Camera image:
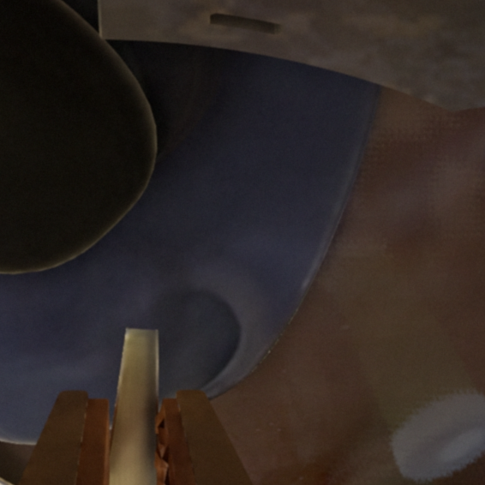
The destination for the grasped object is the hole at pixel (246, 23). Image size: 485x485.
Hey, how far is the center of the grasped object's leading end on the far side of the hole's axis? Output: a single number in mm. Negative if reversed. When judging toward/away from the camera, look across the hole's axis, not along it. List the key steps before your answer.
Leading end at (142, 328), hole at (246, 23)
Gap along the axis ≈ 40.4 mm
Pushed straight in, it lands at (150, 49)
Its miss has a component of 30.5 px away from the camera
Scale that way ≈ 2.86 px/mm
Offset = 30.5 / 2.86 = 10.7 mm
Answer: 10.7

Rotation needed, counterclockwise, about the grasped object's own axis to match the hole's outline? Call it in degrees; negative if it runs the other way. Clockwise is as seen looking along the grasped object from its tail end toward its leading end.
-2

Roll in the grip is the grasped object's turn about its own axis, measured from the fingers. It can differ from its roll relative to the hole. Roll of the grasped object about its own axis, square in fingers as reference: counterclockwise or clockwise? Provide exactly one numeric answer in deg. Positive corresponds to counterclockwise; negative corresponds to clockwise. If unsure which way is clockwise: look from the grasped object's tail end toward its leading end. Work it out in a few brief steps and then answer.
Across its leading end, its midline runs from (125, 327) to (158, 329)
Square in the fingers, that would run from (125, 327) to (158, 329)
So it's rolled about 0°
Answer: 0

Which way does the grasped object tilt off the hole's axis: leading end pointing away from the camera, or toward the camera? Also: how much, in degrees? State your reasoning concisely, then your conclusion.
If it were straight, the grasped object would be seen about 105° from end-on
It's seen about 96° from end-on
Its tail end leans 105 - 96 = 9° toward the camera, so its leading end points away from the camera
Answer: Away, 9°

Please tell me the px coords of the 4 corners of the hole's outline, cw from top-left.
(212, 12), (288, 26), (278, 35), (205, 23)

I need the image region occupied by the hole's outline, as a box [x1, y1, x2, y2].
[205, 12, 288, 35]

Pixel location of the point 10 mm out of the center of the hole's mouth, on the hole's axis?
(247, 101)

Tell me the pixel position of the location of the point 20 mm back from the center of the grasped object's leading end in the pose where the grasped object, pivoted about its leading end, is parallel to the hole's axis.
(136, 449)
